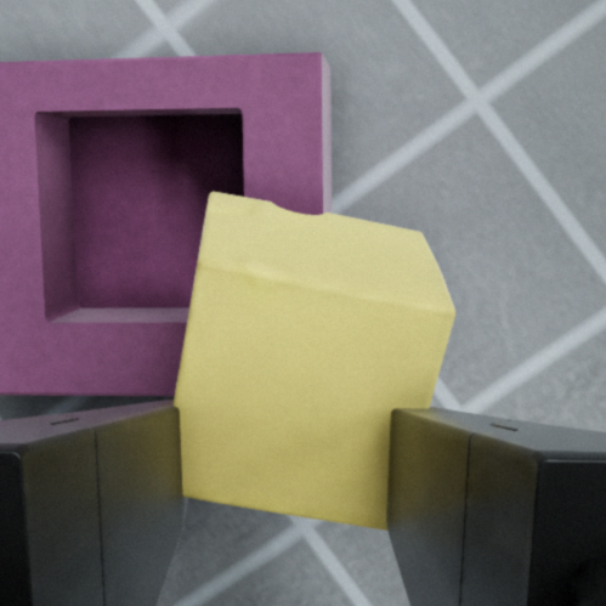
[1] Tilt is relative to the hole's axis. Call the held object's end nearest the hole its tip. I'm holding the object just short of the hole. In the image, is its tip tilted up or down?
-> Up
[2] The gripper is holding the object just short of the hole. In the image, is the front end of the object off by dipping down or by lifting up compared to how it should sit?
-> up
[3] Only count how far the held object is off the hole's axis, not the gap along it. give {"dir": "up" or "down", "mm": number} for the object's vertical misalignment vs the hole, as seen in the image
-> {"dir": "down", "mm": 14.5}
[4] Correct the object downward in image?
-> No
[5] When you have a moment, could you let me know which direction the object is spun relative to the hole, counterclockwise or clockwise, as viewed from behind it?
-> Clockwise
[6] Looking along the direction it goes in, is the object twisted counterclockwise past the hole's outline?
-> No.
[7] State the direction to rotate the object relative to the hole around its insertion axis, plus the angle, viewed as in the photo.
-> counterclockwise, 13°
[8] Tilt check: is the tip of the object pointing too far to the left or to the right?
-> left
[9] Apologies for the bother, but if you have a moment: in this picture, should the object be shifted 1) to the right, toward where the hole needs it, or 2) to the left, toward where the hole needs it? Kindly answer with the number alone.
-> 2
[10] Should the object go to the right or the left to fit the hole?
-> It should go to the left.
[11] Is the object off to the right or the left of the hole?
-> It's off to the right.
